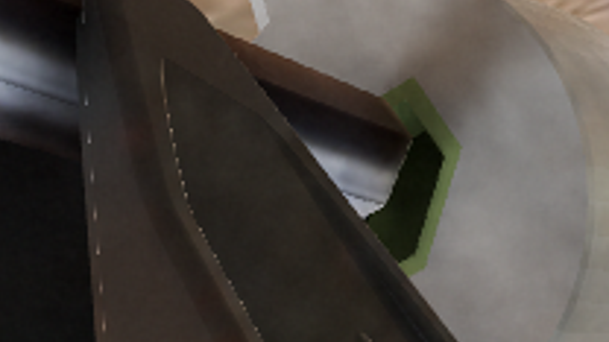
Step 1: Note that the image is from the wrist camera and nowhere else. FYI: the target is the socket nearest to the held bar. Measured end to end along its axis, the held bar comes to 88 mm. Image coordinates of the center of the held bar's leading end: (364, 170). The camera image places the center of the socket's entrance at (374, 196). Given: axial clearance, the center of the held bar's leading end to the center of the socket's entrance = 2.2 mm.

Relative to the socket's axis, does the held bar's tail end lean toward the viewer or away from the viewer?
Away

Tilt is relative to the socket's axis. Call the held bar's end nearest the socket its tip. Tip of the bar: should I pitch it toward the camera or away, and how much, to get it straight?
Away, 3°

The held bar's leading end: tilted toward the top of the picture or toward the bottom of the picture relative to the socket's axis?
Down

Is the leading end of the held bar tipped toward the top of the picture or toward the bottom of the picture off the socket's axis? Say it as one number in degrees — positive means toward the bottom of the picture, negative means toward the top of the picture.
+6
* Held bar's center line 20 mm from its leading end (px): (233, 126)
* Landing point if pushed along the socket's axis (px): (377, 172)
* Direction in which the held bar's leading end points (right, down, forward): [0.68, 0.31, 0.67]

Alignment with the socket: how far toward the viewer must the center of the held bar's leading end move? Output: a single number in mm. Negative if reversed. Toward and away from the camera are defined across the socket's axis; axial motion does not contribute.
0
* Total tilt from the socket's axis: 7°
